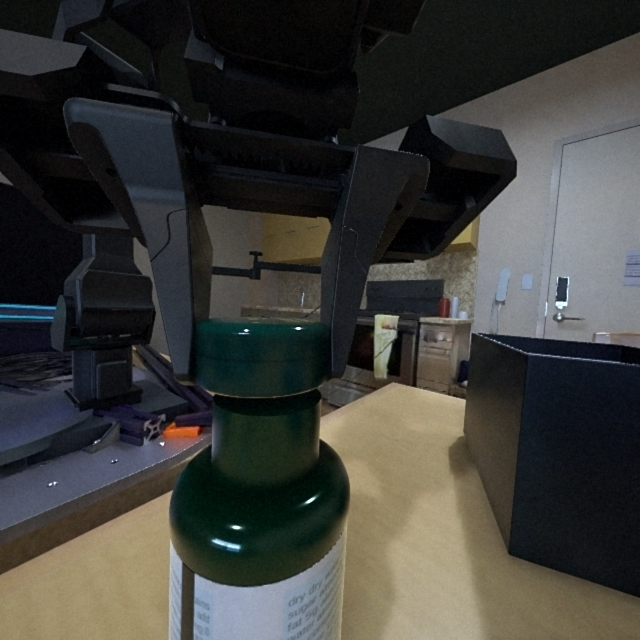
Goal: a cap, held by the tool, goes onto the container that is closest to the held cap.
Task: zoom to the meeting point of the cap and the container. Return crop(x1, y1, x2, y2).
crop(120, 280, 360, 520)
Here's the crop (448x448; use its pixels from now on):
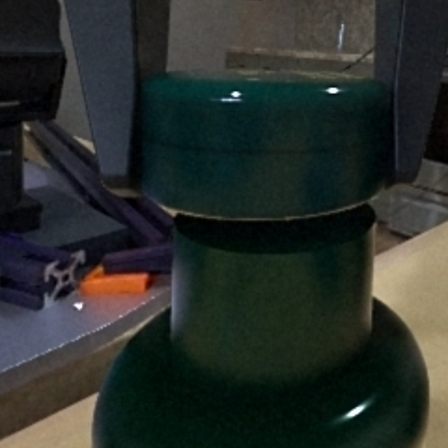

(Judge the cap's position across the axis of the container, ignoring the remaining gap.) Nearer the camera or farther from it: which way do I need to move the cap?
Nearer the camera.

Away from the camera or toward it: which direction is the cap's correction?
Toward the camera.

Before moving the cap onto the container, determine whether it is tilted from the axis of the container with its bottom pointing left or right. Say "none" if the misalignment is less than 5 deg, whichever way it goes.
none

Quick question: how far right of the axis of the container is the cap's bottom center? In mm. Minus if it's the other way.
-1.7

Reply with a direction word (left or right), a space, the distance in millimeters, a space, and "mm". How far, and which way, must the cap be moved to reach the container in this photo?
right 1.7 mm
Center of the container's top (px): [279, 211]
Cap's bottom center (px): [270, 180]
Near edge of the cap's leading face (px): [267, 222]
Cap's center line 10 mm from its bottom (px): [271, 122]
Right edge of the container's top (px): [375, 210]
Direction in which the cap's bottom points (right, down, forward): [-0.04, 1.00, 0.05]
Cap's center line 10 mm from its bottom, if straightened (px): [272, 122]
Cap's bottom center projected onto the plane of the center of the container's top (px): [269, 199]
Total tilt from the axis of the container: 1 deg
